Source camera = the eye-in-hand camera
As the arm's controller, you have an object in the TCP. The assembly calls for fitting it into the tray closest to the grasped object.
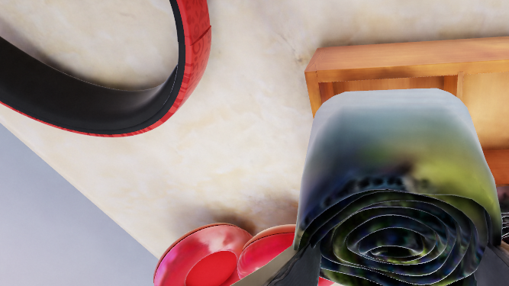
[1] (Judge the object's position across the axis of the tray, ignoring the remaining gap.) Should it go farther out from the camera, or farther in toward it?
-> Farther out from the camera, 13 mm.

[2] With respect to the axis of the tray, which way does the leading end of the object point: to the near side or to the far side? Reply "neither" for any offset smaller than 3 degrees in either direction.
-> Near side

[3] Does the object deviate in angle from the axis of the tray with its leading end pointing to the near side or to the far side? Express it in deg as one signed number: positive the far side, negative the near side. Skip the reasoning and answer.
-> -9

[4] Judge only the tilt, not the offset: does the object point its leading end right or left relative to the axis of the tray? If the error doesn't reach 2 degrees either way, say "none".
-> none

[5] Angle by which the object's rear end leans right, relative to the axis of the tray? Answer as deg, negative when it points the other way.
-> -1

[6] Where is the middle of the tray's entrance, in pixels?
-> (391, 139)

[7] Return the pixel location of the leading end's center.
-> (392, 153)

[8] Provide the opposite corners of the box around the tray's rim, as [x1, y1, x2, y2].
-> [317, 74, 458, 192]

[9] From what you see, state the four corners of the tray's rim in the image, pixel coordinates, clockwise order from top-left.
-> (317, 82), (458, 74), (450, 186), (337, 192)

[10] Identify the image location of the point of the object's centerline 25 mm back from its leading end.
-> (392, 188)

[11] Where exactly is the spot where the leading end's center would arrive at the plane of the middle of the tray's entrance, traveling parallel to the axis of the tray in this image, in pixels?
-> (390, 121)

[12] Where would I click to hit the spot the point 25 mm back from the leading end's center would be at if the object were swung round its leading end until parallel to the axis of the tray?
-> (393, 182)
